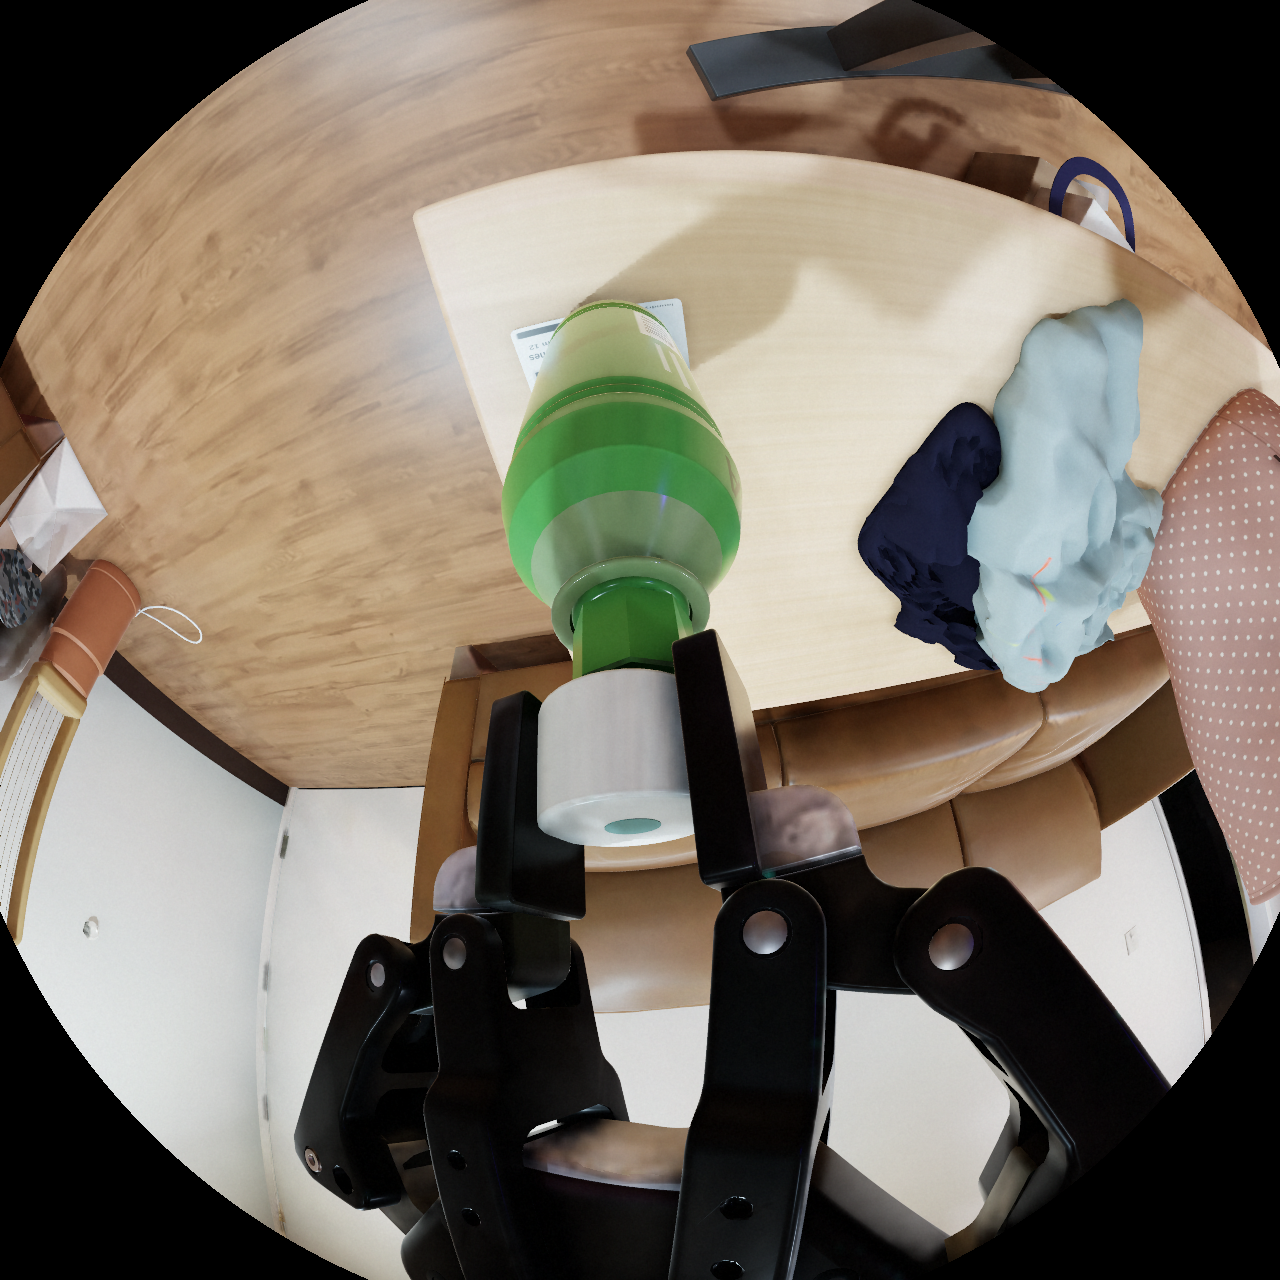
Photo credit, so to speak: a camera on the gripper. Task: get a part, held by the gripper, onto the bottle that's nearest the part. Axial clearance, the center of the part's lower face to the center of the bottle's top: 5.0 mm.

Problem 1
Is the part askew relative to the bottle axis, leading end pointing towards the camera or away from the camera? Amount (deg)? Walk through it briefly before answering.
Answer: If it were straight, the part would be seen about 60° from end-on
It's seen about 61° from end-on
Its tail end leans 61 - 60 = 1° away from the camera, so its leading end points towards the camera
Answer: 1° towards
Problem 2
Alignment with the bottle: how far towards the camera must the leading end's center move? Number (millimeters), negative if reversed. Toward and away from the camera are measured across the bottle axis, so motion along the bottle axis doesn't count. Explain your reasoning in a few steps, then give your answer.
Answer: Leading end at (623,714), bottle at (637,695)
Gap along the axis ≈ 5.0 mm
Pushed straight on, it lands at (622,690)
Its miss has a component of 6.5 px towards the camera
Scale that way ≈ 2.93 px/mm
Offset = 6.5 / 2.93 = 2.2 mm
Answer: -2.2
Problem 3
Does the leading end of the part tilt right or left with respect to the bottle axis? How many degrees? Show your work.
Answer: Leading end at (623,714)
20 mm back along its center line: (632,822)
If it were straight, that would be at (630,822)
The difference has a component of 1.9 px right
At about 6.35 px/mm, that's 1.9 / 6.35 = 0.3 mm
Its tail end leans asin(0.3 / 20) = 1° that way, so its leading end points left
Answer: 1° left
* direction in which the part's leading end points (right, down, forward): [-0.09, -0.79, 0.61]
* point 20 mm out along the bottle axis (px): (645,796)
